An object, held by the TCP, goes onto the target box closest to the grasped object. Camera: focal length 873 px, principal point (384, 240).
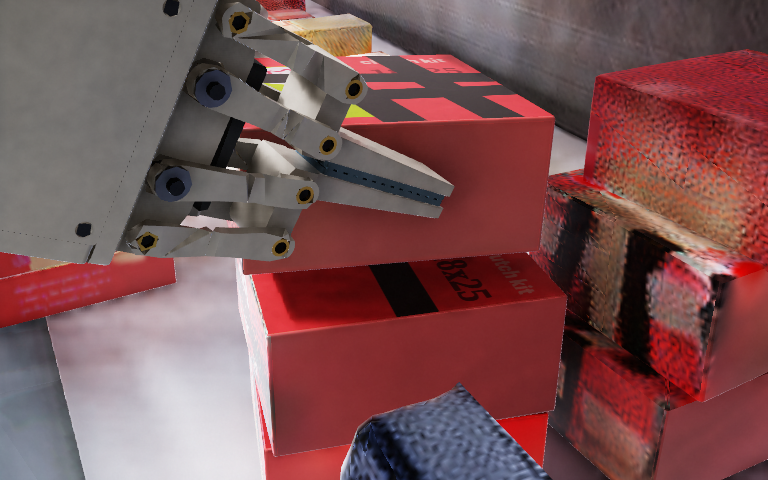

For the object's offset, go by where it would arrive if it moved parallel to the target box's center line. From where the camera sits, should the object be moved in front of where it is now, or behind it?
in front
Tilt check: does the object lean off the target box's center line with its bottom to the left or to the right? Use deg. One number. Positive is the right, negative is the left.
-1.8
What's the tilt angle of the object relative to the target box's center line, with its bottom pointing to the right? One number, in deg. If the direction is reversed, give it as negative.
-1.8
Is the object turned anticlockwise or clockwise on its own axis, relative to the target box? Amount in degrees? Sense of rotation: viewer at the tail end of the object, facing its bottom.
0.6 degrees anticlockwise
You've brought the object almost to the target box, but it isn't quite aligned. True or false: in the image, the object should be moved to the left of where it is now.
False
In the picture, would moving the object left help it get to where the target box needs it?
No
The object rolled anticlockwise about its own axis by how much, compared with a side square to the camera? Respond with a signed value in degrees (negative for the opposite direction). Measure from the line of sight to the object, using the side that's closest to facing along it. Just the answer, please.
15.0
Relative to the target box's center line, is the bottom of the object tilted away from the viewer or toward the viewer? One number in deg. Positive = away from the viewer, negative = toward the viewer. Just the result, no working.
-2.7
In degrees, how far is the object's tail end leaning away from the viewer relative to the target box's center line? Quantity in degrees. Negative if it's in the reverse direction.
2.7
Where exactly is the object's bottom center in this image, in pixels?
(360, 209)
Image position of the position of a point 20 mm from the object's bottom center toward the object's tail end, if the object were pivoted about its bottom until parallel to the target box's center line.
(360, 166)
